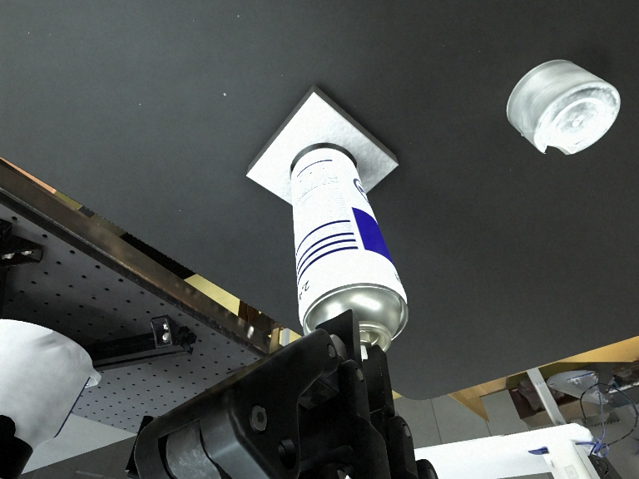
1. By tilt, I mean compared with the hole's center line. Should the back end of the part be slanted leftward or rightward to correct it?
It should be slanted leftward.
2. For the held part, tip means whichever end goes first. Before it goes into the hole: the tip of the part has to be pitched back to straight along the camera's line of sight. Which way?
Toward the lens
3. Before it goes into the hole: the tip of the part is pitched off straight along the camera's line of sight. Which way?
Away from the lens
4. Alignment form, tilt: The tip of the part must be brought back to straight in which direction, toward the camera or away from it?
The tip must be brought back 5° toward the camera.
